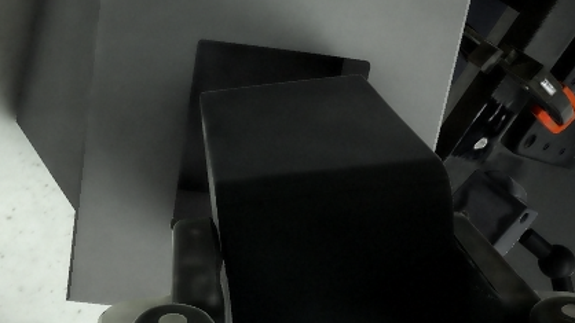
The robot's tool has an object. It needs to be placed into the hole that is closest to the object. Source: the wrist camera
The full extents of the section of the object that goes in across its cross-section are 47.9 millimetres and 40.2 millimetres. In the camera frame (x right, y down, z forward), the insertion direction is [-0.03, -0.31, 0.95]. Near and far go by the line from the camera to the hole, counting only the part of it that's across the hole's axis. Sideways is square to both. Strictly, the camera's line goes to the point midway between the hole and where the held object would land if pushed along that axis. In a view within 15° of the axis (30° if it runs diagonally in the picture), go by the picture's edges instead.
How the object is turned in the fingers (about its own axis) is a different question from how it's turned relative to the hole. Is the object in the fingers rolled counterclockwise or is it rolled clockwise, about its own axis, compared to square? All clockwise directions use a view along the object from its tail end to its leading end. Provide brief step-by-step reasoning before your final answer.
Across its leading end, its midline runs from (207, 174) to (362, 157)
Square in the fingers, that would run from (207, 167) to (362, 165)
So it's rolled about 6° counterclockwise
So: Counterclockwise
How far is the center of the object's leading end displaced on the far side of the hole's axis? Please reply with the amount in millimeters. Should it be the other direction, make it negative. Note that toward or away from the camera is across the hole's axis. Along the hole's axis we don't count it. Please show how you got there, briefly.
Leading end at (284, 166), hole at (268, 147)
Gap along the axis ≈ 2.2 mm
Pushed straight in, it lands at (283, 163)
Its miss has a component of 20.2 px to the far side
Scale that way ≈ 3.63 px/mm
Offset = 20.2 / 3.63 = 5.6 mm
So: +5.6
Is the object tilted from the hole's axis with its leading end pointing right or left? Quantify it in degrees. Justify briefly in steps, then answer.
Leading end at (284, 166)
50 mm back along its center line: (317, 246)
If it were straight, that would be at (315, 246)
The difference has a component of 1.0 px right
At about 4.95 px/mm, that's 1.0 / 4.95 = 0.2 mm
Its tail end leans asin(0.2 / 50) = 0° that way
So: 0°
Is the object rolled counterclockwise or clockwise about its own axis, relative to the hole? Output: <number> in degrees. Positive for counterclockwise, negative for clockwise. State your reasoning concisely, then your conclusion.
Across its leading end, its midline runs from (207, 174) to (362, 157)
Matched to the hole, that would run from (208, 156) to (360, 175)
So it's rolled about 14° counterclockwise
So: +14
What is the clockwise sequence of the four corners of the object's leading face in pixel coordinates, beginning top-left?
(199, 97), (358, 79), (365, 230), (215, 247)
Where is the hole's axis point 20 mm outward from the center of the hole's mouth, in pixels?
(277, 173)
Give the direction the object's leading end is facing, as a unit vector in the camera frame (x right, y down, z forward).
[-0.03, -0.32, 0.95]
